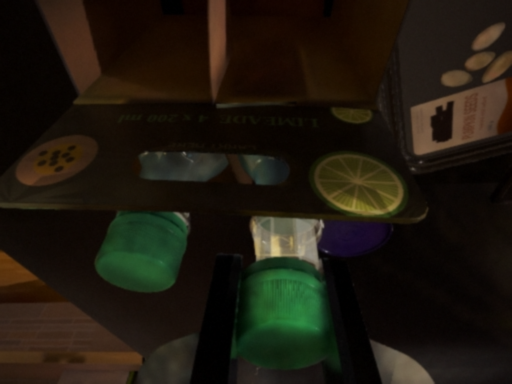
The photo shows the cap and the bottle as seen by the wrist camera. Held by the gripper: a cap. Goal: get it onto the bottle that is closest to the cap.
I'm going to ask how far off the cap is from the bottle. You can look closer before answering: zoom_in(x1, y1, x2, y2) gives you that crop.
zoom_in(210, 214, 380, 384)
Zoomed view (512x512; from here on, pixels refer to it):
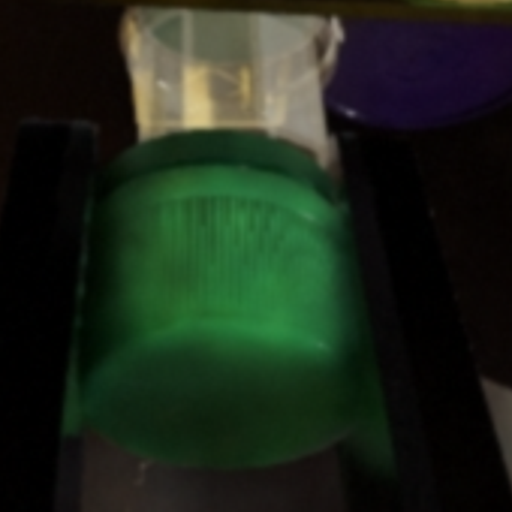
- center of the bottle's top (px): (235, 174)
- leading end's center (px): (212, 210)
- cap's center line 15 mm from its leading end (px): (216, 360)
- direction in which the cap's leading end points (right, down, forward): [0.04, -0.60, 0.80]
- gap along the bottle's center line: 5 mm
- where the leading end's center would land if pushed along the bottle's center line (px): (211, 165)
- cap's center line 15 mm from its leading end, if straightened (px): (216, 371)
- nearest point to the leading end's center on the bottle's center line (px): (237, 219)
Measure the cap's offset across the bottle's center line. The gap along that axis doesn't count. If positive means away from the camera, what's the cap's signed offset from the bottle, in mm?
-2 mm
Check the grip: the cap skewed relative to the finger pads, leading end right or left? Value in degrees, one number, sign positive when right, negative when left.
0.0
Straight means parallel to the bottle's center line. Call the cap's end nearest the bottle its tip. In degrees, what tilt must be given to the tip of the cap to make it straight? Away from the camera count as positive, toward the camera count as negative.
-8.1°
